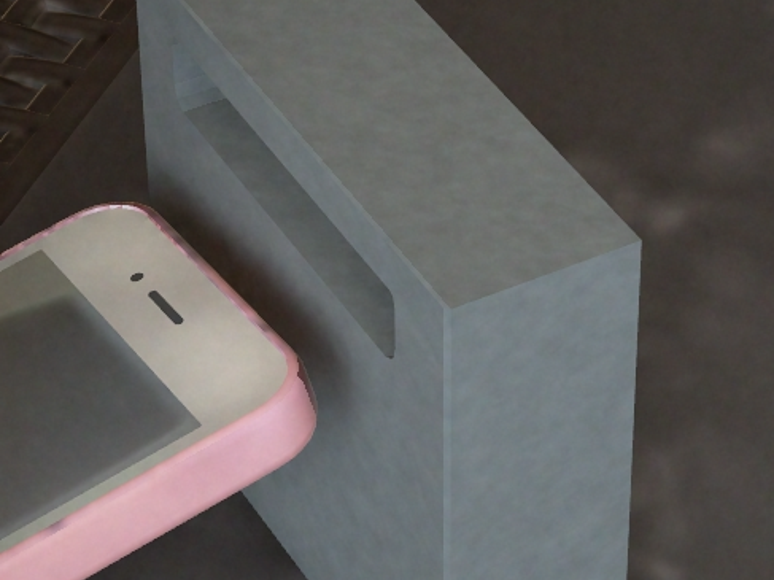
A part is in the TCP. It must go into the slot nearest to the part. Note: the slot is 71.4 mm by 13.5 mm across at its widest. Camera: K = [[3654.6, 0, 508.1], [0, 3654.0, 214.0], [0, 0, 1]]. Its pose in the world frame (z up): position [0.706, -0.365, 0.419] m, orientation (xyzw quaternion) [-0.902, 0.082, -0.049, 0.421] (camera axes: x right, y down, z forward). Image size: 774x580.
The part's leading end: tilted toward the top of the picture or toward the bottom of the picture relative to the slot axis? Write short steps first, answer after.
Leading end at (234, 301)
30 mm back along its center line: (58, 399)
If it were straight, that would be at (49, 366)
The difference has a component of 34.4 px toward the bottom of the picture
At about 6.85 px/mm, that's 34.4 / 6.85 = 5.0 mm
Its rear end leans asin(5.0 / 30) = 10° that way, so its leading end points toward the top of the picture
Answer: Up
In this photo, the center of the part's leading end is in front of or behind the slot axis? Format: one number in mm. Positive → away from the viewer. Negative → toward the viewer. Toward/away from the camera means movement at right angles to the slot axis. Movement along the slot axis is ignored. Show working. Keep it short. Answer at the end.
Leading end at (234, 301), slot at (279, 194)
Gap along the axis ≈ 9.5 mm
Pushed straight in, it lands at (291, 281)
Its miss has a component of 17.3 px away from the viewer
Scale that way ≈ 2.28 px/mm
Offset = 17.3 / 2.28 = 7.6 mm
Answer: 7.6
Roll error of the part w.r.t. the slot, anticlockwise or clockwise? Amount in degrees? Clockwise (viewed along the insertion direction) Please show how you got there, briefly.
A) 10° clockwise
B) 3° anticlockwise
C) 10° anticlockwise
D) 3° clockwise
Across its leading end, its midline runs from (223, 273) to (244, 328)
Matched to the slot, that would run from (226, 276) to (242, 325)
So it's rolled about 10° anticlockwise
Answer: C
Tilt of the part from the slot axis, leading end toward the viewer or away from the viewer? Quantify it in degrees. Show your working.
If it were straight, the part would be seen about 71° from end-on
It's seen about 79° from end-on
Its rear end leans 79 - 71 = 8° away from the viewer, so its leading end points toward the viewer
Answer: Toward, 8°
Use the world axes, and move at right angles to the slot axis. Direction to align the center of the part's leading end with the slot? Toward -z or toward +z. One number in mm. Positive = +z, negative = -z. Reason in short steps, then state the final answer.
Move toward the bottom of the picture ≈ -12.7 mm, along [0.22, -0.65, -0.73]
Move away from the viewer ≈ -7.6 mm, along [-0.24, 0.69, -0.69]
z: -12.7 × -0.73 + -7.6 × -0.69 = 14.5 mm
Answer: 14.5
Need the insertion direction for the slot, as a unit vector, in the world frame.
[0.95, 0.33, 0.00]
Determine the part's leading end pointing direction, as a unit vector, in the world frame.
[0.92, 0.34, 0.21]
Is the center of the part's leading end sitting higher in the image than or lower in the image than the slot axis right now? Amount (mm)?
Lower, 12.7 mm
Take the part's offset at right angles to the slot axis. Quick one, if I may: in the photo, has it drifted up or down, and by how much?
Down, 12.7 mm
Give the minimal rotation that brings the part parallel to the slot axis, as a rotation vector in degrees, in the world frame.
[-4, 11, -1]
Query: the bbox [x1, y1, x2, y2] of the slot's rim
[171, 32, 395, 368]
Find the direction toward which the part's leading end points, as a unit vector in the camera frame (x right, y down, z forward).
[0.84, -0.47, 0.27]
